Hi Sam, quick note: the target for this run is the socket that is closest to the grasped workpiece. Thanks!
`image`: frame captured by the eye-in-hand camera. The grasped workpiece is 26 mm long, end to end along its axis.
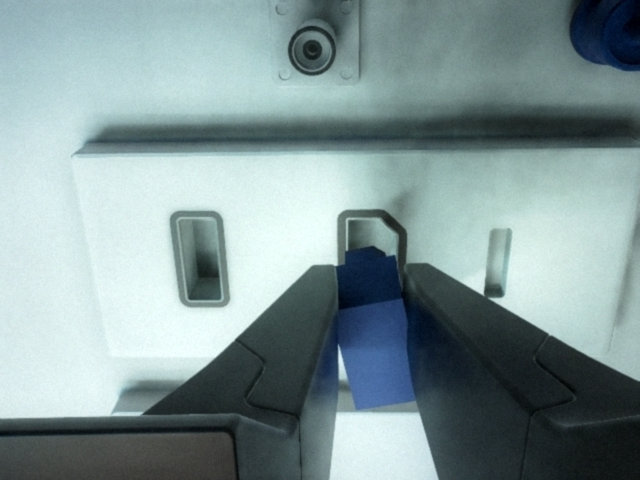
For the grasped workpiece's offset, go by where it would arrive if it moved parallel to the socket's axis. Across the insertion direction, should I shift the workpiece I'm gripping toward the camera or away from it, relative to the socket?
I should shift it toward the camera.
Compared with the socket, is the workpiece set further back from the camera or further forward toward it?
Further back
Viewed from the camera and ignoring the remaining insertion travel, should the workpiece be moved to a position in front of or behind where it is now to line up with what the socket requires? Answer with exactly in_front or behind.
in_front
